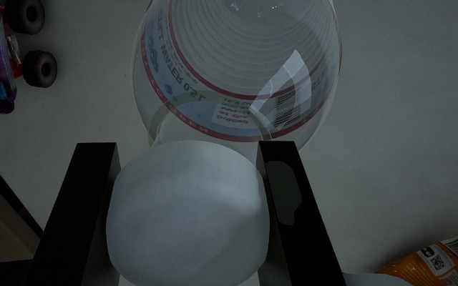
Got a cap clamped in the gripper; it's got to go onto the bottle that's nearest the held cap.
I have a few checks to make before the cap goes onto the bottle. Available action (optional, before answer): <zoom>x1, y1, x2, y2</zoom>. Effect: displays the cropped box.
<zoom>80, 56, 310, 286</zoom>
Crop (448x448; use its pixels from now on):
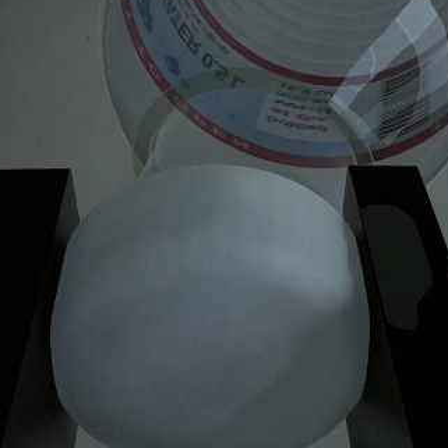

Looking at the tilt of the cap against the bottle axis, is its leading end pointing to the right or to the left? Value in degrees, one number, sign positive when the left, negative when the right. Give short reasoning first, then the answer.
Leading end at (215, 283)
10 mm back along its center line: (214, 365)
If it were straight, that would be at (187, 366)
The difference has a component of 24.8 px to the right
At about 11.81 px/mm, that's 24.8 / 11.81 = 2.1 mm
Its back end leans asin(2.1 / 10) = 12° that way, so its leading end points to the left
Final answer: 12

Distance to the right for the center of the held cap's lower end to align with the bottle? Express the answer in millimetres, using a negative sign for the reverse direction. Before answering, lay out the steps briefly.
Leading end at (215, 283), bottle at (232, 238)
Gap along the axis ≈ 6.2 mm
Pushed straight on, it lands at (229, 241)
Its miss has a component of 2.1 px to the left
Scale that way ≈ 9.82 px/mm
Offset = 2.1 / 9.82 = 0.2 mm
Final answer: 0.2

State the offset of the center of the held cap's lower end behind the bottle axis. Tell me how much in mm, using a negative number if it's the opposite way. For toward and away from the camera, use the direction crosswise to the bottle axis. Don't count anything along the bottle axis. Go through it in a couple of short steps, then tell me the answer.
Leading end at (215, 283), bottle at (232, 238)
Gap along the axis ≈ 6.2 mm
Pushed straight on, it lands at (229, 241)
Its miss has a component of 3.2 px away from the viewer
Scale that way ≈ 7.15 px/mm
Offset = 3.2 / 7.15 = 0.4 mm
Final answer: 0.4

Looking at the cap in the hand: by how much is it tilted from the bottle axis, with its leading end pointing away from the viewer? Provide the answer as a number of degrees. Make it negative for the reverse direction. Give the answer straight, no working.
5

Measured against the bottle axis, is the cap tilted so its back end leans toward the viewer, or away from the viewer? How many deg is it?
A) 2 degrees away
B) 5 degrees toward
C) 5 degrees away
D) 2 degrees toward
B

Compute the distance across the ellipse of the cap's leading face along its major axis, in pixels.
300

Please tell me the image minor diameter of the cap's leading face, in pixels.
221

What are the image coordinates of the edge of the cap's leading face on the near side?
(251, 163)

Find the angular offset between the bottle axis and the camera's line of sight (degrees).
43

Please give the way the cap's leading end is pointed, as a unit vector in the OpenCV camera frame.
[-0.07, -0.57, 0.82]
